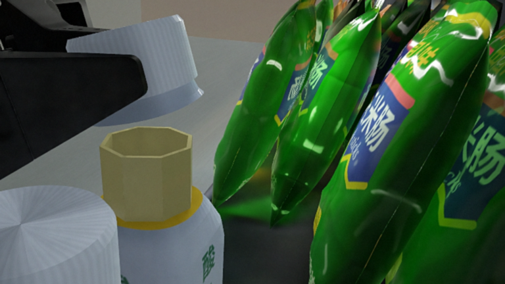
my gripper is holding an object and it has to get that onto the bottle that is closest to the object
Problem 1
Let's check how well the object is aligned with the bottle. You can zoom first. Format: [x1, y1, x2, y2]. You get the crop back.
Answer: [0, 0, 240, 240]
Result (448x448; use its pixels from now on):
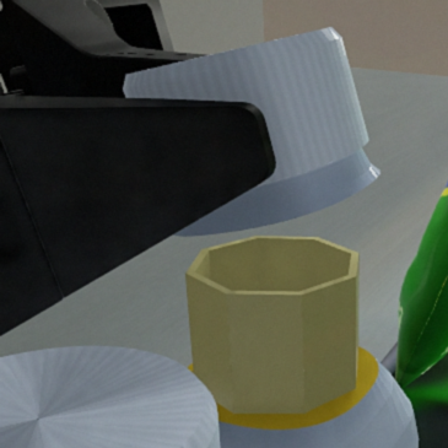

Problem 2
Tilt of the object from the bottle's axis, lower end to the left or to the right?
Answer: right

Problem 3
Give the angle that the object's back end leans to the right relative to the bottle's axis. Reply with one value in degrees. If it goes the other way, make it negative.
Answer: -15

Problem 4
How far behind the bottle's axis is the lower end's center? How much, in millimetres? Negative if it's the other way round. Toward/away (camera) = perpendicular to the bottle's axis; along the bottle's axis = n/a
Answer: 2.6

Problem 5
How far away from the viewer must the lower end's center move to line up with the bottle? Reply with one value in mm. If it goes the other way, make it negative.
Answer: -2.6

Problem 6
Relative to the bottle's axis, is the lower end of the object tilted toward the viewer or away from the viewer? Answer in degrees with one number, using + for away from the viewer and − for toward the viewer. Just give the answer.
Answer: -5

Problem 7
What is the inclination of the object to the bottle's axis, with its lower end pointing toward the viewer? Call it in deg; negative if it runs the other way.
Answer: 5

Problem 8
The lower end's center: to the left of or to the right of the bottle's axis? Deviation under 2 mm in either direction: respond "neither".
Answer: neither

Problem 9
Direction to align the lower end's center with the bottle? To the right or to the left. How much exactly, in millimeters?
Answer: 0.7 mm left

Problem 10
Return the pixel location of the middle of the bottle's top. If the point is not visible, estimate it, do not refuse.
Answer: [276, 262]

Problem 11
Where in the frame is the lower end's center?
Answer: [278, 198]

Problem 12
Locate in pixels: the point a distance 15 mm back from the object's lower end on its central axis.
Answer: [252, 116]

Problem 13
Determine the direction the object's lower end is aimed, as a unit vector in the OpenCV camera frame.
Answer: [0.21, 0.92, 0.33]

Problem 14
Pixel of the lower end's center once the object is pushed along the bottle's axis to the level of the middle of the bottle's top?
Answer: [280, 257]

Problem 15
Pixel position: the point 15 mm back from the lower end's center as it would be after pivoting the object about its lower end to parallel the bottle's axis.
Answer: [275, 114]
